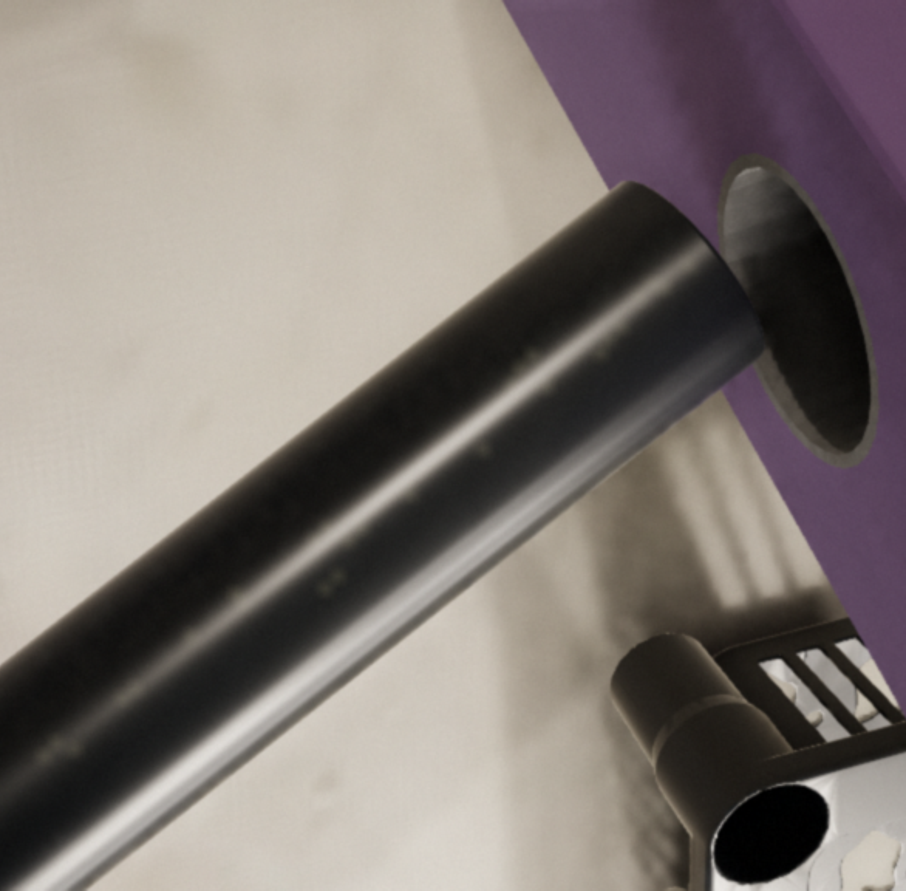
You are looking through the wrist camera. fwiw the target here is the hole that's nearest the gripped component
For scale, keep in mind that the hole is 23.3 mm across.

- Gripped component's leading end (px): (690, 269)
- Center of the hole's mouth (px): (792, 312)
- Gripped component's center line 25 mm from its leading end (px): (439, 466)
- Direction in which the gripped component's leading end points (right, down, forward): [0.79, -0.61, 0.07]
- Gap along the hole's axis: 6.4 mm
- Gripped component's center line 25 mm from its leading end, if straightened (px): (390, 371)
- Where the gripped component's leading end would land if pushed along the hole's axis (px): (765, 243)
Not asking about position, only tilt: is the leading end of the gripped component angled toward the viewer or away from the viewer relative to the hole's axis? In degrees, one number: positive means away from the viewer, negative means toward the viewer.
-3
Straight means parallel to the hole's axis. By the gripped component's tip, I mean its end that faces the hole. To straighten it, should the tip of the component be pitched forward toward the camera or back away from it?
The tip should be pitched back away from the camera.
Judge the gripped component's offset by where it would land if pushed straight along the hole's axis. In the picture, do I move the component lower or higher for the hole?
Move it lower in the picture.
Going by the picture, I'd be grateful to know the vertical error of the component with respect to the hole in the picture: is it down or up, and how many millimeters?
Up, 5.8 mm
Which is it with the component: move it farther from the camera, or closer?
Move it closer to the camera, 0.8 mm.
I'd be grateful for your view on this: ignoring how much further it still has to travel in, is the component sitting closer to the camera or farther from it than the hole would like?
farther
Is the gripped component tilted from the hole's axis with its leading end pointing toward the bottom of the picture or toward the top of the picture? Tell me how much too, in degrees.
19 degrees up
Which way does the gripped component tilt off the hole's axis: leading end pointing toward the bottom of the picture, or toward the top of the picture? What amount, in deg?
19 degrees up
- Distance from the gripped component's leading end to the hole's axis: 5.8 mm
